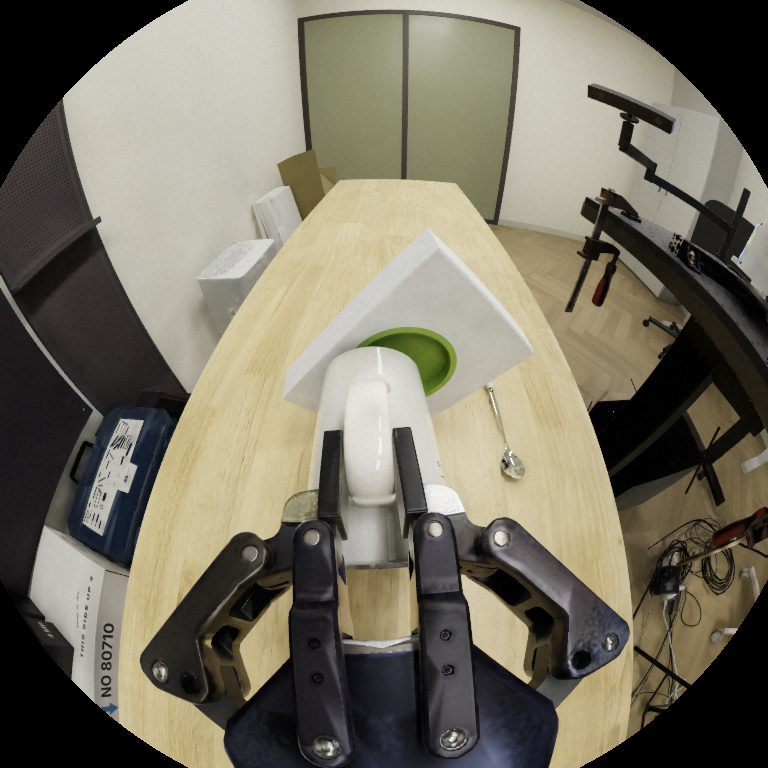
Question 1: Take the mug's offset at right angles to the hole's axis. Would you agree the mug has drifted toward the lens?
No
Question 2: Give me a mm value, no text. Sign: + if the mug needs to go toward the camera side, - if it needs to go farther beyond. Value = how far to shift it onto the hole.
2.3
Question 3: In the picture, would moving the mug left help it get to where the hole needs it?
No
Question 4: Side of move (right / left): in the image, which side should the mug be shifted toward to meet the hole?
Right
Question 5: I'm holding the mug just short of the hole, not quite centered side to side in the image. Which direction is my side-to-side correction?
Rightward.
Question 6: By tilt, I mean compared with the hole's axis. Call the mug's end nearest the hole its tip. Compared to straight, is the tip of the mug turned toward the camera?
Yes
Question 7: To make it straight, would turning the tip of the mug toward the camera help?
No
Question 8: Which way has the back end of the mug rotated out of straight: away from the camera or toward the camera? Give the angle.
Away from the camera, 2.3°
